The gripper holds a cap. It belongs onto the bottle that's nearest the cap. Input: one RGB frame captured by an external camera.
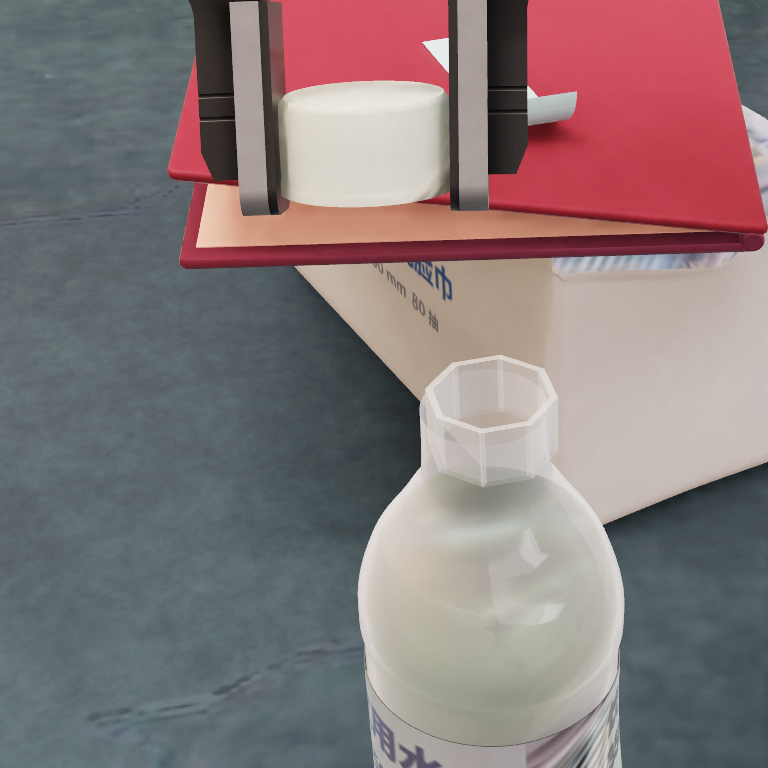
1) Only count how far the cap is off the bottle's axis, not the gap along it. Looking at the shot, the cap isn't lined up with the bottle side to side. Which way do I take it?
Right
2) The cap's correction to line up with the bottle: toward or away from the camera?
Away
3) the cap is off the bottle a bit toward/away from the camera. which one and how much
toward, 3.4 mm
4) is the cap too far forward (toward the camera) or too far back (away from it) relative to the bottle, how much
too far forward, 3.4 mm
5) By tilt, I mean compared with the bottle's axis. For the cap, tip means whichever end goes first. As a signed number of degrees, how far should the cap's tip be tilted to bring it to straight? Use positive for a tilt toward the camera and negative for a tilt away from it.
-18°
